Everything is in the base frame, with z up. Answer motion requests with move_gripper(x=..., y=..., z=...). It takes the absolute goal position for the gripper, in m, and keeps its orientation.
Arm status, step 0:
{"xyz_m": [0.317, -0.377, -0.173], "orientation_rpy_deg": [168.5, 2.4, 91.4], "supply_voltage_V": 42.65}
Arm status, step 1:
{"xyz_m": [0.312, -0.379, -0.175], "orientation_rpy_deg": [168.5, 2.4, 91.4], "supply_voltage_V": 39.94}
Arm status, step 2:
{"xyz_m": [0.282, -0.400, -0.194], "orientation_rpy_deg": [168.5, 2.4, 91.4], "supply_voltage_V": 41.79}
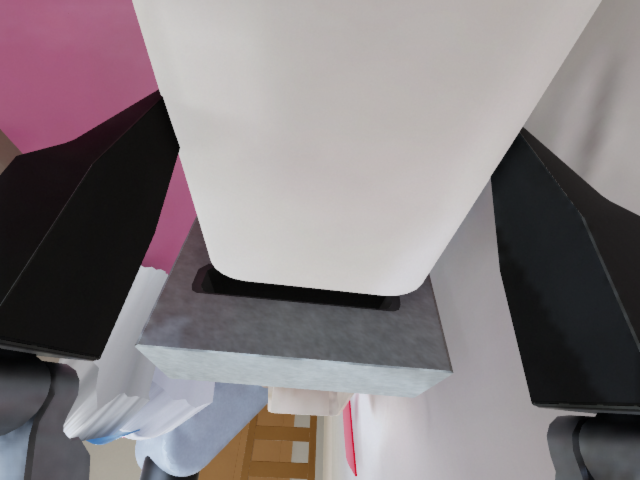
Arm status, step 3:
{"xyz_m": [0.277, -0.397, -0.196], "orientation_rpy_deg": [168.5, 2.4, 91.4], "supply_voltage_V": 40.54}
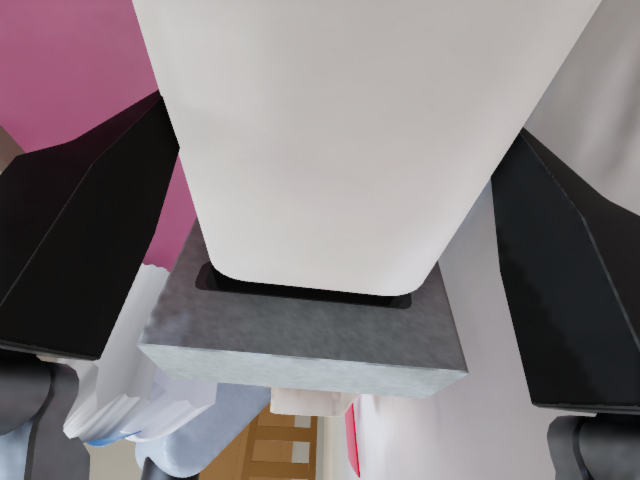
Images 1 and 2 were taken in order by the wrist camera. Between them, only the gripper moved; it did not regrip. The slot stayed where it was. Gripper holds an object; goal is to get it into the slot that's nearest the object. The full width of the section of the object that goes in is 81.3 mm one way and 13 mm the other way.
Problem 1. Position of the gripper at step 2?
[0.282, -0.400, -0.194]
